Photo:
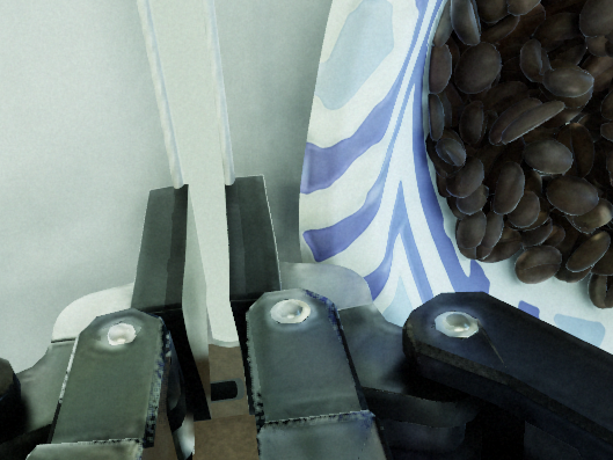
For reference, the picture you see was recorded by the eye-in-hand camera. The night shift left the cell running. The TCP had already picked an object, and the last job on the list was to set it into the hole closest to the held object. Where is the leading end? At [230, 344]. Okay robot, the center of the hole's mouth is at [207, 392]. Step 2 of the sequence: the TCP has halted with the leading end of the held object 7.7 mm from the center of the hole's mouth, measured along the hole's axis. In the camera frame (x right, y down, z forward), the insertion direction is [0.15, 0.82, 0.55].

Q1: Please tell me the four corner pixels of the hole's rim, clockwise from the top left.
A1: [177, 388], [236, 379], [238, 397], [177, 406]
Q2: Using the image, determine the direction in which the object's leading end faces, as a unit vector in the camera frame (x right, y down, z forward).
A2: [0.13, 0.82, 0.55]
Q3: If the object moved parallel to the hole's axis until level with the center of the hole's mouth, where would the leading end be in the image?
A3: [235, 373]
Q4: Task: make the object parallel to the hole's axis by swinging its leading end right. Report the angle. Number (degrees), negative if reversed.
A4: 1
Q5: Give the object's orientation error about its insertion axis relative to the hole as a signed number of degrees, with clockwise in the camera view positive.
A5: 11°
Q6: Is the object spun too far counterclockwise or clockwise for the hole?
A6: Clockwise
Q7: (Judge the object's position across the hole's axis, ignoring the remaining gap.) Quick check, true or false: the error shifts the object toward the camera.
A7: False
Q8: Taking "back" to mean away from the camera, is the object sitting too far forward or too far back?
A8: too far back
